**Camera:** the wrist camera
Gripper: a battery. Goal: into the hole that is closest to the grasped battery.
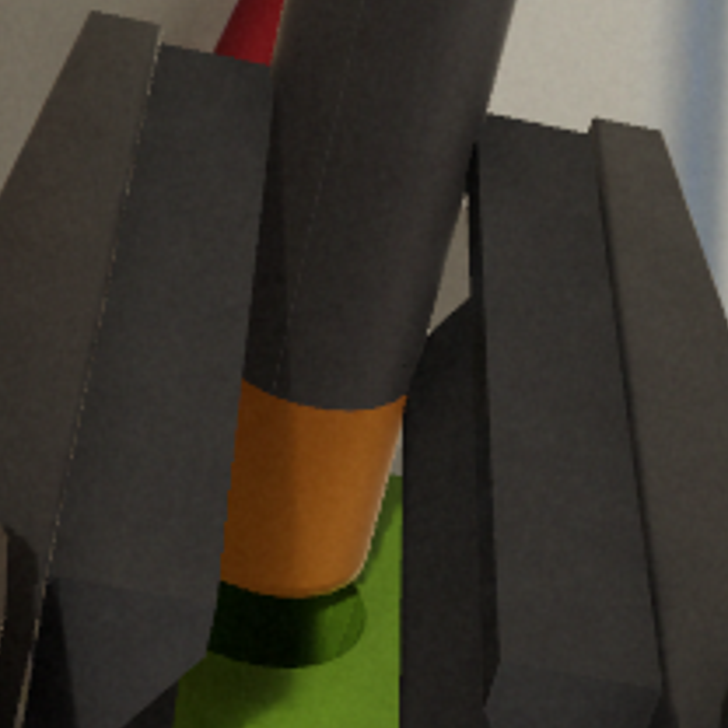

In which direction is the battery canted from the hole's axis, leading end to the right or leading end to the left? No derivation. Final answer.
Right

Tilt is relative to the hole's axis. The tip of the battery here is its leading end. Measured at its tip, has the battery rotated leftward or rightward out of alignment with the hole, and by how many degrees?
Rightward, 3°

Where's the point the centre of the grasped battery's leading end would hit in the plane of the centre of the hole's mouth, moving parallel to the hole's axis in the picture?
[260, 576]

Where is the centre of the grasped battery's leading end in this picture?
[266, 557]

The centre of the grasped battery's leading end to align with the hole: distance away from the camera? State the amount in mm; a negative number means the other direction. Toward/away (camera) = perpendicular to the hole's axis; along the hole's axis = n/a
-2

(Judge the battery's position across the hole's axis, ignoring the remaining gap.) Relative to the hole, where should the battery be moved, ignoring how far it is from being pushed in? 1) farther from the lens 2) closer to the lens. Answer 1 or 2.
2

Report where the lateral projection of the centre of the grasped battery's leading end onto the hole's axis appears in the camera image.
[259, 573]

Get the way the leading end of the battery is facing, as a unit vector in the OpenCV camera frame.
[-0.21, 0.79, 0.57]

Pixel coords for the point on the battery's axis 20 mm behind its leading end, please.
[323, 320]

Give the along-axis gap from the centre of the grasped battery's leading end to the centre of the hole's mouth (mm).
2 mm

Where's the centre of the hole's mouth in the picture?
[253, 591]
